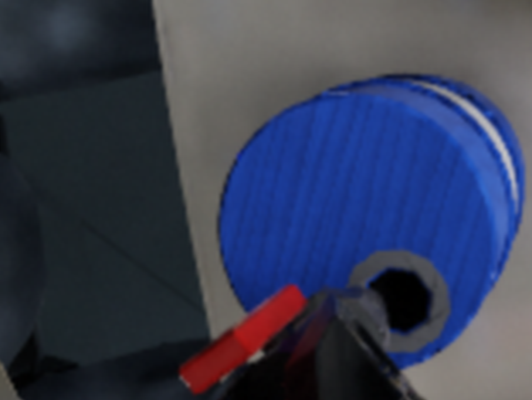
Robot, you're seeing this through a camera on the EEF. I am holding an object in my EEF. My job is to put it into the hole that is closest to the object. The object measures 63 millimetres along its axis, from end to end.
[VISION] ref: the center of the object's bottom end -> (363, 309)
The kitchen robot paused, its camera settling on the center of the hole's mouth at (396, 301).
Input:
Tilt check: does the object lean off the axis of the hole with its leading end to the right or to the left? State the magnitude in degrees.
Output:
Can't tell exactly from this view: somewhere between 15° left and 17° right. I'd look again from closer, or from another side.

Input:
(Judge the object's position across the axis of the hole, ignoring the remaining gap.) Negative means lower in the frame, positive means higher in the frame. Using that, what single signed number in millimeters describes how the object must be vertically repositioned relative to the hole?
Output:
+1.6 mm

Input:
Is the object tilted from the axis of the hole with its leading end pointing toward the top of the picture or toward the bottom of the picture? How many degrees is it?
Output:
Can't tell exactly from this view: probably between 27° up and 6° down. I'd look again from closer, or from another side.

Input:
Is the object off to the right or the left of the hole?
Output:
It's off to the left.

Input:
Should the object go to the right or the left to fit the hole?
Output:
It should go to the right.

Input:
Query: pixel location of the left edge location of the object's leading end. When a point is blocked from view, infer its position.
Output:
(339, 308)

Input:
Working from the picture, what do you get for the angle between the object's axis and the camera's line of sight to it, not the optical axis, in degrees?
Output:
22°

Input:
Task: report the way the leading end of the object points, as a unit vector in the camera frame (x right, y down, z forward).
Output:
[0.13, -0.17, 0.98]

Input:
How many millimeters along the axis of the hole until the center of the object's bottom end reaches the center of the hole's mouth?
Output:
1.0 mm

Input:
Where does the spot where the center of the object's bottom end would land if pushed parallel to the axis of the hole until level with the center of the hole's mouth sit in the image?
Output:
(364, 307)
